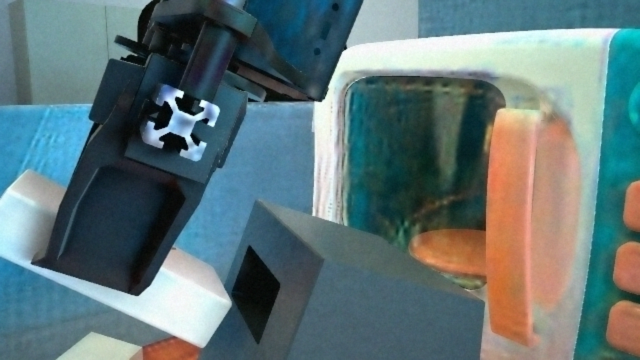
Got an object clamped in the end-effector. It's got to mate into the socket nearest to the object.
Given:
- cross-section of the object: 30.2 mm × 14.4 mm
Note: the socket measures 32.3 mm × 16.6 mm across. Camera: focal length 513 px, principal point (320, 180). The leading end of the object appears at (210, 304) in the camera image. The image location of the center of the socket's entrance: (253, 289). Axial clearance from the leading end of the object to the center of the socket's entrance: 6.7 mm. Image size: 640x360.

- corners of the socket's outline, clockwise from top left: (249, 243), (281, 284), (258, 346), (230, 294)
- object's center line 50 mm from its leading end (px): (42, 221)
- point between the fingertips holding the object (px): (105, 257)
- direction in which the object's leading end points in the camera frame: [0.76, 0.52, 0.40]
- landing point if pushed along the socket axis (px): (231, 309)
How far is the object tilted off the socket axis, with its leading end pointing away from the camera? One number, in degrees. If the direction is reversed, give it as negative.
4
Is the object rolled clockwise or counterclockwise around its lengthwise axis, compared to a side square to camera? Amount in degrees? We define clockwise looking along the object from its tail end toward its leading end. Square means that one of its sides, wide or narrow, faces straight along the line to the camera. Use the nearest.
clockwise, 15 degrees
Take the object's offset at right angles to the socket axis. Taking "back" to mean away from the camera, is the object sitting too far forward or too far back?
too far back
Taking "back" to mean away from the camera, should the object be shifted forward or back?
forward
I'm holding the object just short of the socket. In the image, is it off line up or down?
down
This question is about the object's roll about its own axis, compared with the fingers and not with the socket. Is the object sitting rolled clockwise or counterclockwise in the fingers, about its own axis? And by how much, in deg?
counterclockwise, 1 degree
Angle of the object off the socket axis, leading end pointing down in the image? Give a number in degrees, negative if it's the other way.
14
